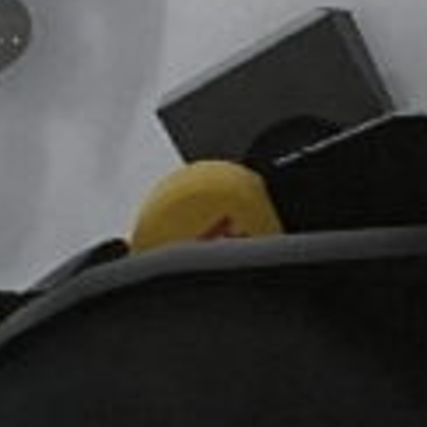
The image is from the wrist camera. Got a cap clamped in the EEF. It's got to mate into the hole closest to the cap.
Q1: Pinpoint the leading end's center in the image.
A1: (212, 237)
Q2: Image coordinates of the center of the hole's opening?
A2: (305, 181)
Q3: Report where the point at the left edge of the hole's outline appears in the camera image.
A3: (240, 191)
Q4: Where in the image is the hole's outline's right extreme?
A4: (370, 171)
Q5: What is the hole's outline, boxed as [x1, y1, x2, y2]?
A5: [239, 115, 370, 247]
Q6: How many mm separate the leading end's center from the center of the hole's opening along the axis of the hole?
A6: Can't tell exactly at this size: roughly 20 to 42 mm. A closer look would settle it.
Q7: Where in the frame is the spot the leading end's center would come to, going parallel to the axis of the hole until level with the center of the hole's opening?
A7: (215, 190)
